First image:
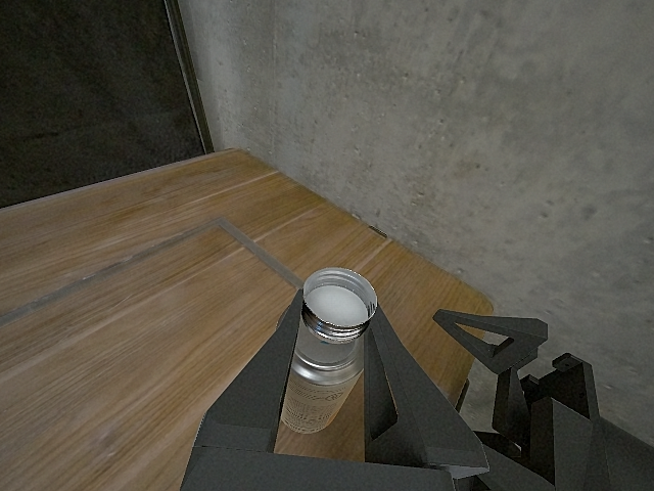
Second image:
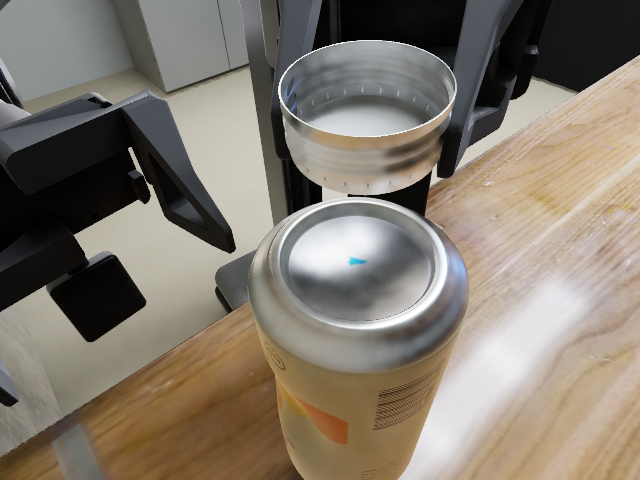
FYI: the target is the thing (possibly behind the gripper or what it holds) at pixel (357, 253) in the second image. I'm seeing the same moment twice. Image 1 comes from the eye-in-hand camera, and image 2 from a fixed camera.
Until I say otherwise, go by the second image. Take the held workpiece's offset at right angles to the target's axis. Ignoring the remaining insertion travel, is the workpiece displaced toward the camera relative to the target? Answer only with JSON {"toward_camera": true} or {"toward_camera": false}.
{"toward_camera": false}
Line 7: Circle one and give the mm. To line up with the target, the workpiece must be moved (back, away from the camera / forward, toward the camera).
Forward, toward the camera, 8 mm
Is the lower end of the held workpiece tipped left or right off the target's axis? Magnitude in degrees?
1.3° right
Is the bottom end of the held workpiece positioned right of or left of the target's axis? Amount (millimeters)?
0 mm
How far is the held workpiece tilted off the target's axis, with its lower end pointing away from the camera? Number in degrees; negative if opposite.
4.3
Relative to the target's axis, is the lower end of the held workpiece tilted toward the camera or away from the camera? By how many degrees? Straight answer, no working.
4.3° away
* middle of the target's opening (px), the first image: x=326, y=328
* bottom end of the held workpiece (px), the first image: x=334, y=313
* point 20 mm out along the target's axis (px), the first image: x=330, y=311
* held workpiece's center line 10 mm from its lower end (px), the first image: x=337, y=302
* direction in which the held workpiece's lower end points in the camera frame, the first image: [-0.16, 0.77, 0.62]
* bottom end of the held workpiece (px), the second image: x=364, y=144
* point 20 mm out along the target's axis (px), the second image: x=360, y=201
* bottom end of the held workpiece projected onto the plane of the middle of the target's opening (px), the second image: x=359, y=233
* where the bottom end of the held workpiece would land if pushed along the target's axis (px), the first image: x=326, y=340
